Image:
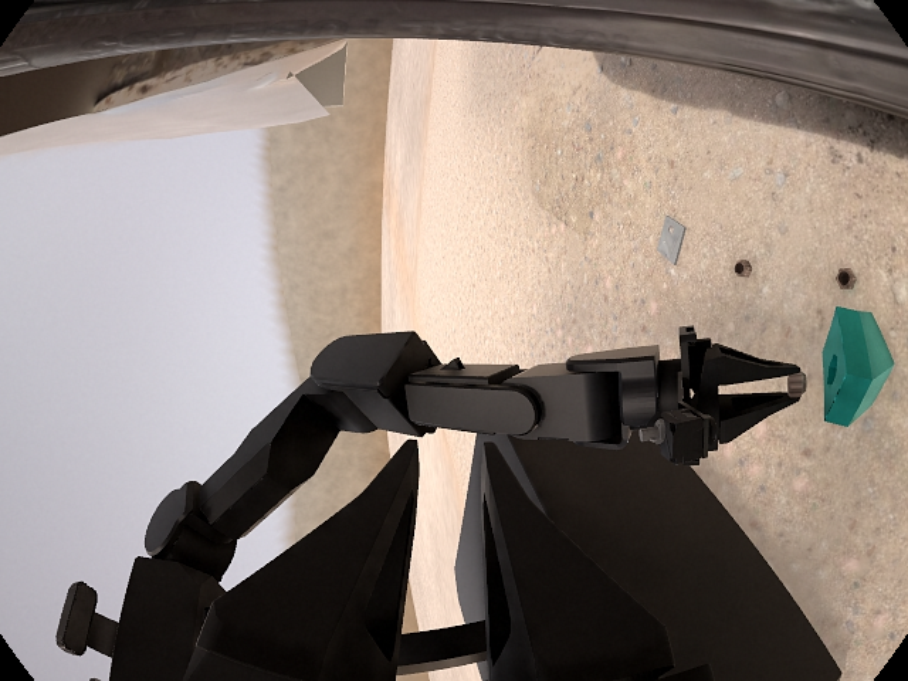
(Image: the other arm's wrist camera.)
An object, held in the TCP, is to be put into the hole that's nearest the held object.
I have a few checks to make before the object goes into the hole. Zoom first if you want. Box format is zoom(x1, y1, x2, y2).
zoom(750, 310, 900, 460)
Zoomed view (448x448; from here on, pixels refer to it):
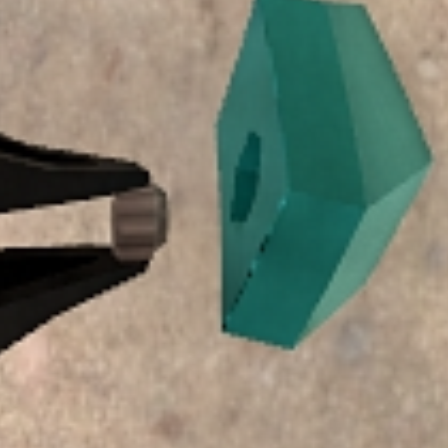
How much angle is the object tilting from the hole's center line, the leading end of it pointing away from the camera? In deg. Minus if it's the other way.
-4.9
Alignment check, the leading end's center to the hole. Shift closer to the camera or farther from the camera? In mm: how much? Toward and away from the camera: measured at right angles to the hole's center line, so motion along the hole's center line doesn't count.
Can't tell exactly from this view: probably between 17 mm closer and 3 mm farther. A closer look or another angle would help.
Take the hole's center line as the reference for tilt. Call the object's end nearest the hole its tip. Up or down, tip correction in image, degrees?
Down 14.3°
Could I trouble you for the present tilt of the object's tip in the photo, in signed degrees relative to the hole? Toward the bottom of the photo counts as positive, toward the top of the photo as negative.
-14.3°
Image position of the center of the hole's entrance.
(246, 181)
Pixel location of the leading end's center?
(166, 217)
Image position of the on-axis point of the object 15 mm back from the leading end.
(115, 219)
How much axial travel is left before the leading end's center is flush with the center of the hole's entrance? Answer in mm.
20 mm
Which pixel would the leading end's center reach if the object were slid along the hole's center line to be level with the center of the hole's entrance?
(229, 232)
